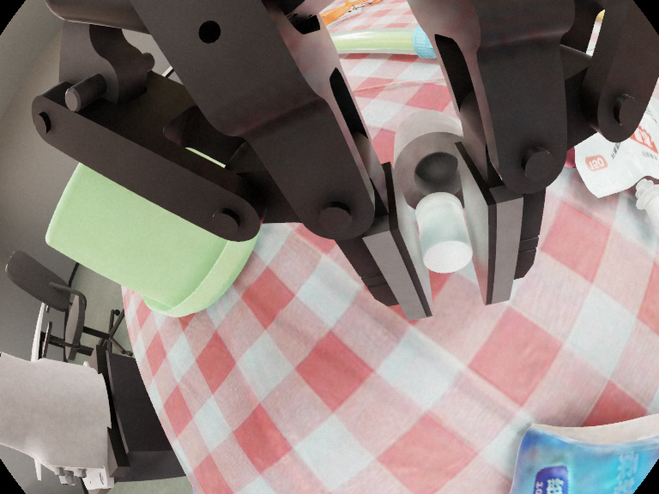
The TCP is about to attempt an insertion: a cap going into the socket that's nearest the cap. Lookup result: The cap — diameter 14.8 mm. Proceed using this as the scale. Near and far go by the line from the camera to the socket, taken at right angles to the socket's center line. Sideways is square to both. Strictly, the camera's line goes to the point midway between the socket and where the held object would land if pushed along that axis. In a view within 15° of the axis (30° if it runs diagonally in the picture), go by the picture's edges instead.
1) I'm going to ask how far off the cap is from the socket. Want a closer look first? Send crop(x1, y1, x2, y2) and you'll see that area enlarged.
crop(340, 120, 540, 320)
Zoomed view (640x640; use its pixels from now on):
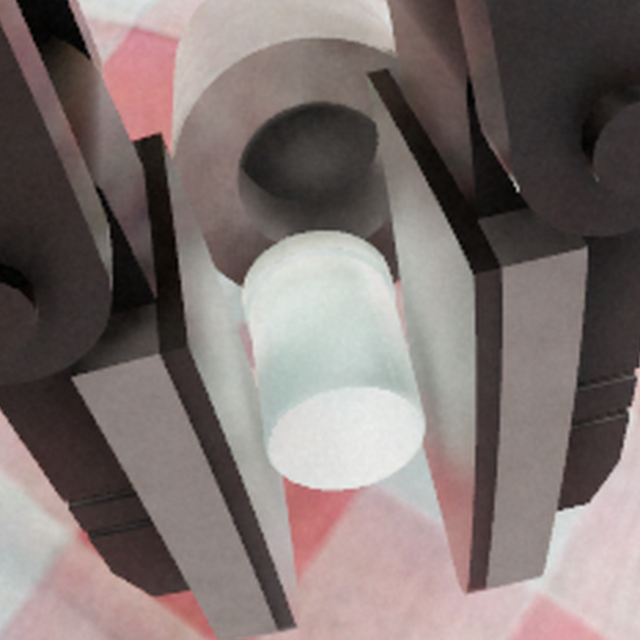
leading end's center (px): (317, 290)
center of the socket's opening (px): (319, 180)
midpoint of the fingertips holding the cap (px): (357, 475)
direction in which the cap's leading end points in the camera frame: [0.14, -0.75, 0.65]
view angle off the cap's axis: 42 degrees
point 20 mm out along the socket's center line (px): (350, 294)
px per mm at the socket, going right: 10.3
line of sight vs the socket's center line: 26 degrees
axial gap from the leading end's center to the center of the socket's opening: 0.40 cm
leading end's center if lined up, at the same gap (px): (325, 199)
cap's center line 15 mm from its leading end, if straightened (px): (334, 388)
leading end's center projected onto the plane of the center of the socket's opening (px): (312, 269)
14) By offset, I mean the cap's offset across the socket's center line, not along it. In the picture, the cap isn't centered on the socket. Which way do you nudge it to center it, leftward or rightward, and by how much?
Rightward, 2.8 mm
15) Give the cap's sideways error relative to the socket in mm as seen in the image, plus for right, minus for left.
-2.8 mm
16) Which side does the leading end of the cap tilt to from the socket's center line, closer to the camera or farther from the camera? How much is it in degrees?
closer, 9 degrees
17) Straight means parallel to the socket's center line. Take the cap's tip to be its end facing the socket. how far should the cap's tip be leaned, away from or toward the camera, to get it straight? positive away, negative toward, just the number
+9°
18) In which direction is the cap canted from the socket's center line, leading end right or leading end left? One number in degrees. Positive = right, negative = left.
-1
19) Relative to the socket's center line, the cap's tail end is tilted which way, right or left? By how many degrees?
right, 1 degree
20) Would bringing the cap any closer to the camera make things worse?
No
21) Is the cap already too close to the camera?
No
